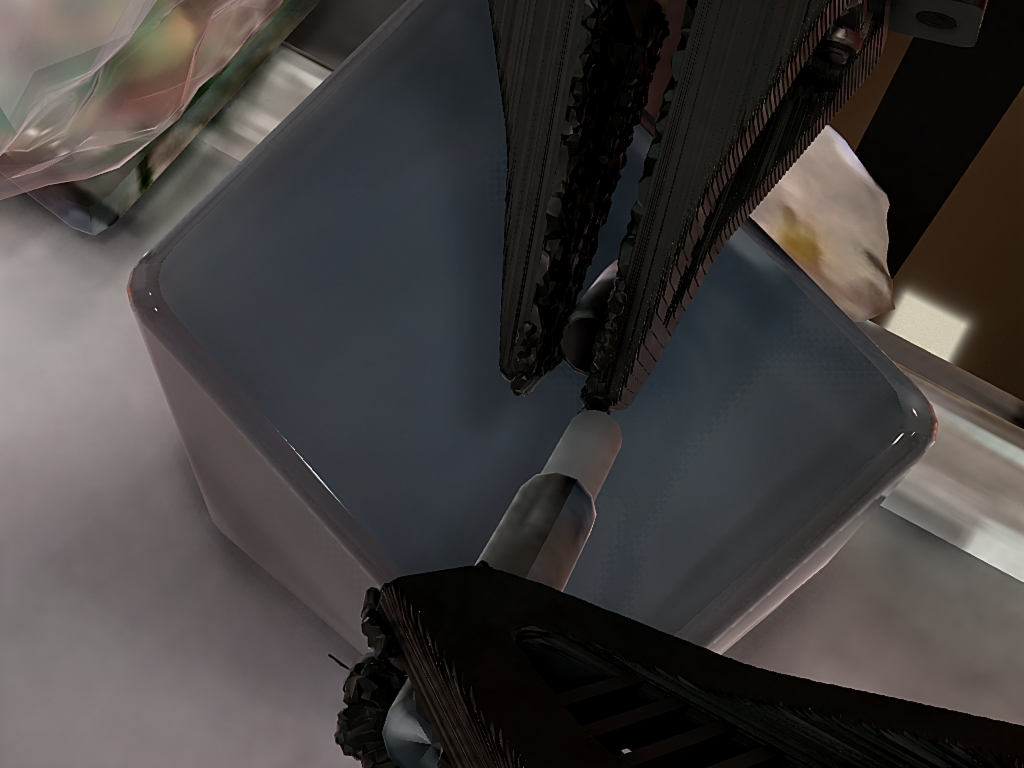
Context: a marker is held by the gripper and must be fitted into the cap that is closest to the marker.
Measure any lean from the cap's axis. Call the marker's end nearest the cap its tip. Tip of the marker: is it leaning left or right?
Left.
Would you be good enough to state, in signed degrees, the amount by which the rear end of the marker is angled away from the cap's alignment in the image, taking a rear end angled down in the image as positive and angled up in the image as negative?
-2°
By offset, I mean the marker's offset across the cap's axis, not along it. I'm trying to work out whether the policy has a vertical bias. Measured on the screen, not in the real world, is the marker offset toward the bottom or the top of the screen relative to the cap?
Bottom
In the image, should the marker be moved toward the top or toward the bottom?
Top
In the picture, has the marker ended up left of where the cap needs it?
No
